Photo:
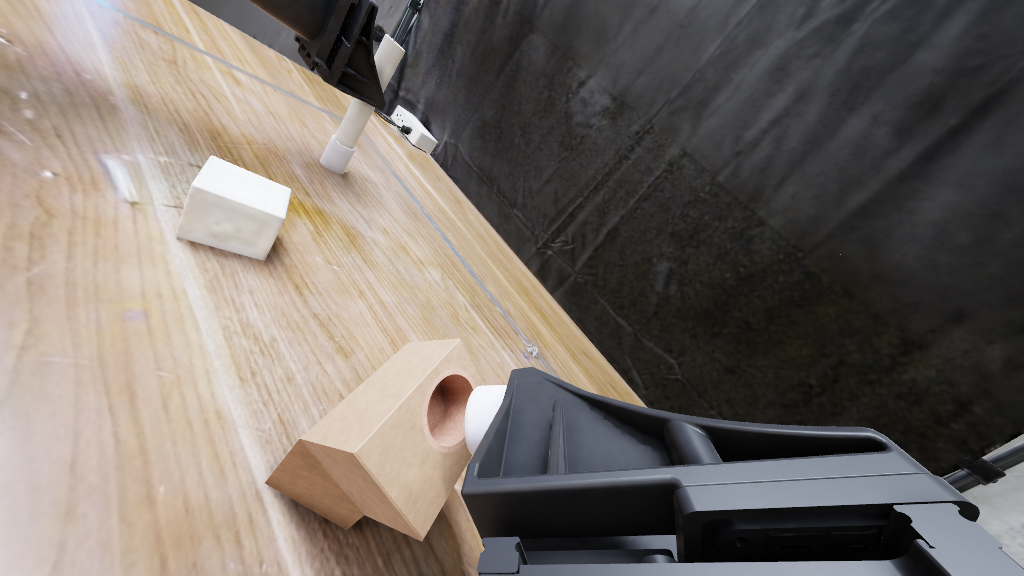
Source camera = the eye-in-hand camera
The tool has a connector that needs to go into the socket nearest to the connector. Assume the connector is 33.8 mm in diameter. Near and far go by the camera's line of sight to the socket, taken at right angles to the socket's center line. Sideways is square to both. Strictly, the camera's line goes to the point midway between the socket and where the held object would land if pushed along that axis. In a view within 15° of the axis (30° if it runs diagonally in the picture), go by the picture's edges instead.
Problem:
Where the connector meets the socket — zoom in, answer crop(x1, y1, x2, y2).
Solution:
crop(380, 360, 520, 500)
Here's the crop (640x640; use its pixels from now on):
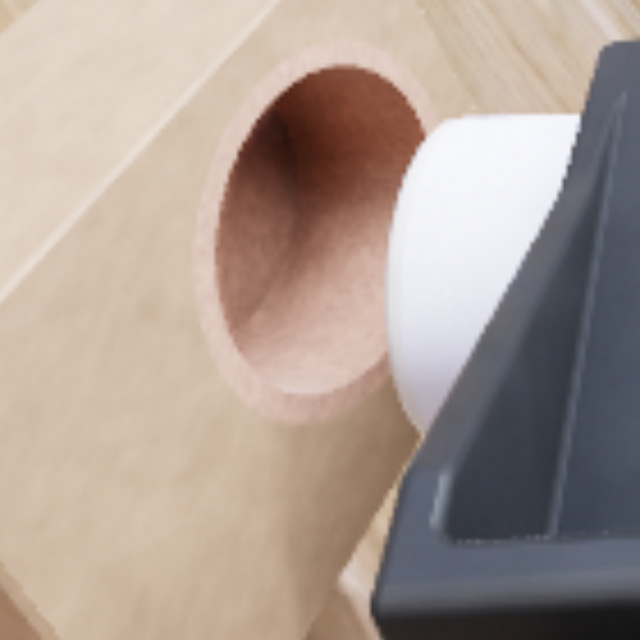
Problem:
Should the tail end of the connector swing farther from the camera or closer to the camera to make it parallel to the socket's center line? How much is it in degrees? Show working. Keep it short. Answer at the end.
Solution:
Leading end at (451, 274)
10 mm back along its center line: (533, 275)
If it were straight, that would be at (521, 282)
The difference has a component of 13.6 px farther from the camera
At about 5.44 px/mm, that's 13.6 / 5.44 = 2.5 mm
Its tail end leans asin(2.5 / 10) = 14° that way, so its leading end points closer to the camera
Answer: closer, 14 deg
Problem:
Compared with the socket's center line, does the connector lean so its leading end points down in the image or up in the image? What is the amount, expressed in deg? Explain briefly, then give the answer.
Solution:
Leading end at (451, 274)
10 mm back along its center line: (533, 275)
If it were straight, that would be at (521, 282)
The difference has a component of 8.0 px up in the image
At about 9.93 px/mm, that's 8.0 / 9.93 = 0.8 mm
Its tail end leans asin(0.8 / 10) = 5° that way, so its leading end points down in the image
Answer: down, 5 deg
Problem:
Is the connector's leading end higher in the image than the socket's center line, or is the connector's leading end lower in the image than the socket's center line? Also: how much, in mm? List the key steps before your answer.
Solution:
Leading end at (451, 274), socket at (336, 223)
Gap along the axis ≈ 18.8 mm
Pushed straight in, it lands at (332, 260)
Its miss has a component of 37.3 px down in the image
Scale that way ≈ 9.01 px/mm
Offset = 37.3 / 9.01 = 4.1 mm
Answer: lower, 4.1 mm
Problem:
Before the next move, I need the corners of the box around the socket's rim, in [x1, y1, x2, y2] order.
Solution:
[216, 64, 436, 393]
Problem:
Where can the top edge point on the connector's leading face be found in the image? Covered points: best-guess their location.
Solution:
(460, 119)
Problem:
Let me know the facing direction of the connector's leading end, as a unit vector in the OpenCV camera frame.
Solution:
[-0.94, 0.12, 0.31]
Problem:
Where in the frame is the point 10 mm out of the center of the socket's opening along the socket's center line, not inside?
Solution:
(397, 229)
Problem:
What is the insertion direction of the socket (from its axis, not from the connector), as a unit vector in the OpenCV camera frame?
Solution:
[-0.83, 0.15, 0.54]
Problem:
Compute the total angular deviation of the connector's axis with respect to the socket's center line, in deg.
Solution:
15 deg
